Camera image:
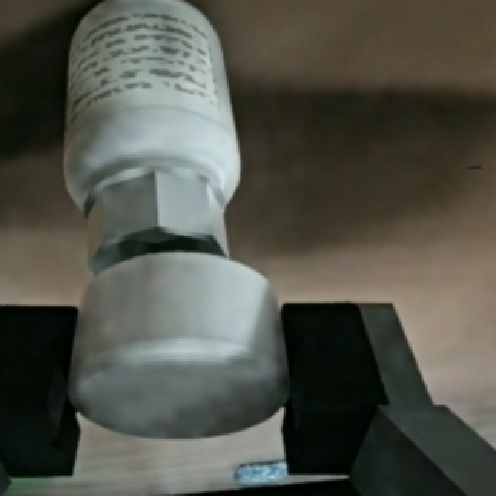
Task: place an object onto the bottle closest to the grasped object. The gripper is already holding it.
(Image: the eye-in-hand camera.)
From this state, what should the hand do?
Tilt the object's back end 4° to the right and 9° away from the viewer, pivoting on its leading end. Shift the object 3 mm to the left and 6 mm away from the viewer. Then slide it straight on.
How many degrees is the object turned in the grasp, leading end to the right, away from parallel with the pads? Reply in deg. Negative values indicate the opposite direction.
-1
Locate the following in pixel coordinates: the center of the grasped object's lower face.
(179, 311)
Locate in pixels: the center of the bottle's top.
(159, 264)
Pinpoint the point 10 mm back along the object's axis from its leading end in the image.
(179, 373)
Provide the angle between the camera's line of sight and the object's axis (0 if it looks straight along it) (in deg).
58
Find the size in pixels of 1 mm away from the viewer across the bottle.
2.7
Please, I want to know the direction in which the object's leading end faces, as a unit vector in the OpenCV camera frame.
[-0.02, -0.77, 0.64]
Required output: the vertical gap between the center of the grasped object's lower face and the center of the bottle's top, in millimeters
12
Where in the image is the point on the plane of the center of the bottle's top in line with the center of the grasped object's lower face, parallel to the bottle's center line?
(174, 244)
